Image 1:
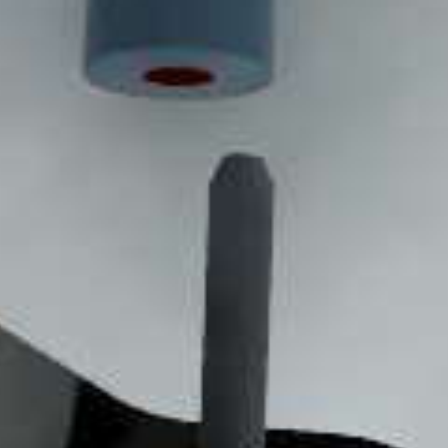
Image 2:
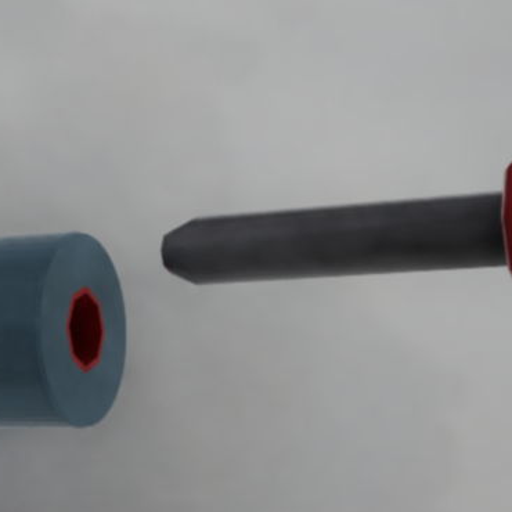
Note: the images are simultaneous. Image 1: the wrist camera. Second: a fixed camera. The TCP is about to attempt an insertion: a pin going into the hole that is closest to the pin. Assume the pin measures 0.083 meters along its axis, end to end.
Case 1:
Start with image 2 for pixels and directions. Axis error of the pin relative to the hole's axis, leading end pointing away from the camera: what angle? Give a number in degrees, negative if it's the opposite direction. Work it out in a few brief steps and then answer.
If it were straight, the pin would be seen about 67° from end-on
It's seen about 65° from end-on
Its tail end leans 67 - 65 = 2° nearer to the camera, so its leading end points further from the camera
So: 2
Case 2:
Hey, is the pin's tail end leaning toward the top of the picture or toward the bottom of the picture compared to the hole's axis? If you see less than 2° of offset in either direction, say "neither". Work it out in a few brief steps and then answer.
Leading end at (168, 252)
30 mm back along its center line: (401, 235)
If it were straight, that would be at (404, 239)
The difference has a component of 3.5 px toward the top of the picture
At about 8.56 px/mm, that's 3.5 / 8.56 = 0.4 mm
Its tail end leans asin(0.4 / 30) = 1° that way, so its leading end points toward the bottom of the picture
So: neither
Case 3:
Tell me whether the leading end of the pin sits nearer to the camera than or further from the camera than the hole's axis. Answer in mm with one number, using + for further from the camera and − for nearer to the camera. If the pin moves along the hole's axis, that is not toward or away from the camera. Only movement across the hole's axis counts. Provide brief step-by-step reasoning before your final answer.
Image 2: leading end at (168, 252), hole at (85, 329)
Image 1: leading end at (242, 157), hole at (178, 77)
Let g be the gap along the axis, d the offset away from image 2's camera, and s the offset downward in image 2
s ≈ -9.3 mm
In image 2 it looks 10.7 mm out along the axis: 0.9 g + 0.44 d + 0.01 s = 10.7
In image 1 it looks 8.4 mm across the axis (right is positive): 0.57 d - 0.82 s = 8.4
Solving: g = 11.3 mm, d = 1.4 mm
So: 1.4
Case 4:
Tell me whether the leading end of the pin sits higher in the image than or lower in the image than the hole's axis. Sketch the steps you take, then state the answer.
Leading end at (168, 252), hole at (85, 329)
Gap along the axis ≈ 11.4 mm
Pushed straight in, it lands at (87, 257)
Its miss has a component of 71.8 px toward the top of the picture
Scale that way ≈ 7.77 px/mm
Offset = 71.8 / 7.77 = 9.2 mm
So: higher
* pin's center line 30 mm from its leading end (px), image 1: (233, 397)
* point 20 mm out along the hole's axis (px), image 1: (173, 226)
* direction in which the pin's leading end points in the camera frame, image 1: [0.04, -1.00, -0.09]
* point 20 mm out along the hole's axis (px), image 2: (232, 324)
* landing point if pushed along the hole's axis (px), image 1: (245, 70)
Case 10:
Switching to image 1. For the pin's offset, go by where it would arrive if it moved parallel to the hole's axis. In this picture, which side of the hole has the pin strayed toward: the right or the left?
It has strayed toward the right.
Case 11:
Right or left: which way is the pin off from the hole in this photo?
It's off to the right.
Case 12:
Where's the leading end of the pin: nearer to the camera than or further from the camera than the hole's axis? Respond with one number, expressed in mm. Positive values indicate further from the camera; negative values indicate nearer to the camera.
-3.9
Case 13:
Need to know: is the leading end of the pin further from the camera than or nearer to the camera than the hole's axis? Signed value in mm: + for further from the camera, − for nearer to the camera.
-3.9
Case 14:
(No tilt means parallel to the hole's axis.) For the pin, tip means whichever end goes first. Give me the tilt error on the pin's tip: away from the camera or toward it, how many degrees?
Away from the camera, 3°
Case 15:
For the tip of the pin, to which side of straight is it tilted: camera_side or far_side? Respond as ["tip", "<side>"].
["tip", "far_side"]
